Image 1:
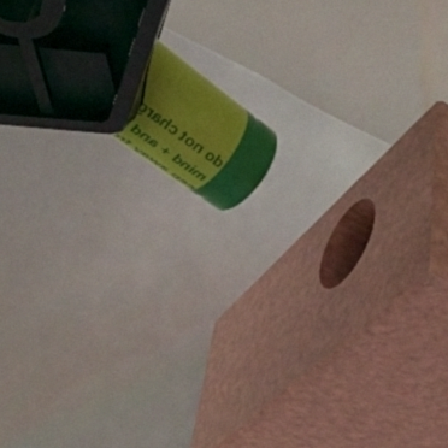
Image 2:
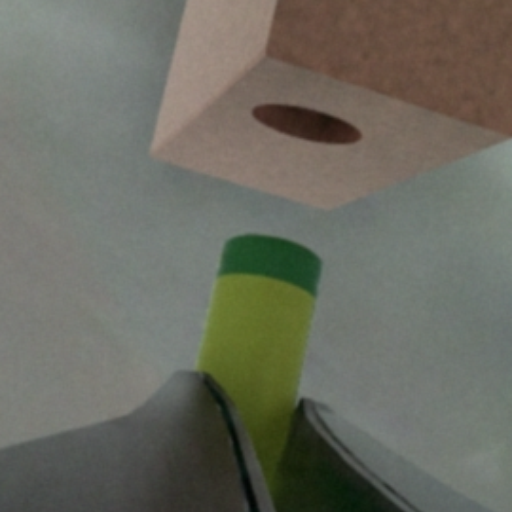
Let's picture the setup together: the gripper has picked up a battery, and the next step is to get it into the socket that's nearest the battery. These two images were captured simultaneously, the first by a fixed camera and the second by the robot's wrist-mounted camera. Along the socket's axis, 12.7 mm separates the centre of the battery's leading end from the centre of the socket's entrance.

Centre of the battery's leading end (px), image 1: [256, 178]
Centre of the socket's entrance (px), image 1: [346, 243]
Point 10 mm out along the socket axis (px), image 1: [269, 203]
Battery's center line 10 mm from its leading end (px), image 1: [177, 120]
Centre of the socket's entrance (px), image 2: [306, 124]
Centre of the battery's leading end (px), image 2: [275, 242]
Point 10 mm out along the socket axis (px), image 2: [283, 220]
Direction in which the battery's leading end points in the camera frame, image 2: [0.20, -0.95, 0.22]
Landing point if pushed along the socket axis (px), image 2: [305, 119]
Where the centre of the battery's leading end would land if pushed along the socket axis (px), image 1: [355, 231]
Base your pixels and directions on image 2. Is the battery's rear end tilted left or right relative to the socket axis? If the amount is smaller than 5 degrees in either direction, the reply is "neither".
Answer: neither
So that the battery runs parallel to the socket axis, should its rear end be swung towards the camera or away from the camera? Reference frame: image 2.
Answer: Away
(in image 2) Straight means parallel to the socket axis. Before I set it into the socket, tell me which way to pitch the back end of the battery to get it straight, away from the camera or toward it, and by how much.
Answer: Away from the camera by 10°
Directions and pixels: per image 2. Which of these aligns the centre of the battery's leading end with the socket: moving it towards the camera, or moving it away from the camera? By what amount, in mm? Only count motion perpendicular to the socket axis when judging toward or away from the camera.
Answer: Away, 1.8 mm
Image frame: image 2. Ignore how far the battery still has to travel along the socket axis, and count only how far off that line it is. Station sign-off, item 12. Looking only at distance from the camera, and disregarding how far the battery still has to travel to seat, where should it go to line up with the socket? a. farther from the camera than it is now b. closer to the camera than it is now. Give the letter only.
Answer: a
